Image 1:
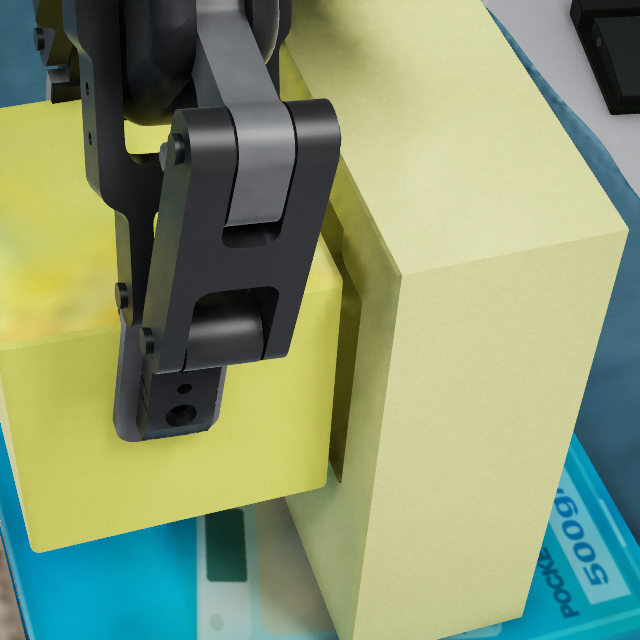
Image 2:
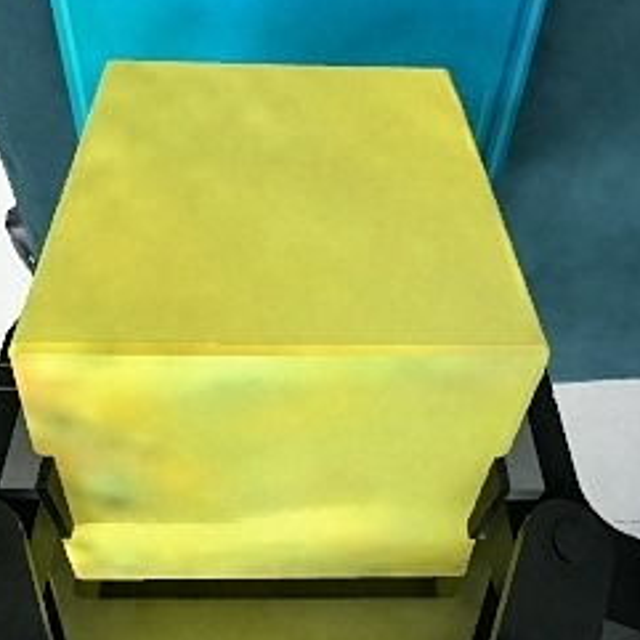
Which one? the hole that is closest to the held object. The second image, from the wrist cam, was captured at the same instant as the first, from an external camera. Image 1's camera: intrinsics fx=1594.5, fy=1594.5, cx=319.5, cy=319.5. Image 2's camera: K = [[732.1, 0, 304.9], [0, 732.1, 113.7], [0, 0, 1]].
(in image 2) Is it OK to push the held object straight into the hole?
Yes. It's lined up and straight, so slide it straight in.
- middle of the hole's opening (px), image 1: [300, 272]
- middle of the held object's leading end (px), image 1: [289, 276]
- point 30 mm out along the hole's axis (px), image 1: [174, 297]
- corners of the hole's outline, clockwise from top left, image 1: [258, 52], [365, 274], [341, 489], [250, 272]
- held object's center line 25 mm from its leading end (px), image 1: [184, 298]
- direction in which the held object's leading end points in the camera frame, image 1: [0.95, -0.21, 0.23]
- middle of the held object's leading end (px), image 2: [273, 408]
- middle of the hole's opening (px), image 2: [274, 416]
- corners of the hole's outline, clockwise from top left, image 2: [136, 286], [414, 290], [465, 598], [70, 599]
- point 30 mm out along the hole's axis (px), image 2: [276, 336]
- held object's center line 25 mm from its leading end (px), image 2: [276, 339]
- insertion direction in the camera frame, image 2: [-0.04, 0.79, 0.61]
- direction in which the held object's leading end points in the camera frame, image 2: [-0.05, 0.81, 0.59]
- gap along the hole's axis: 3 mm
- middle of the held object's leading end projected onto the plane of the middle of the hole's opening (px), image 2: [273, 415]
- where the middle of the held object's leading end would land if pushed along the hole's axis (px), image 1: [300, 274]
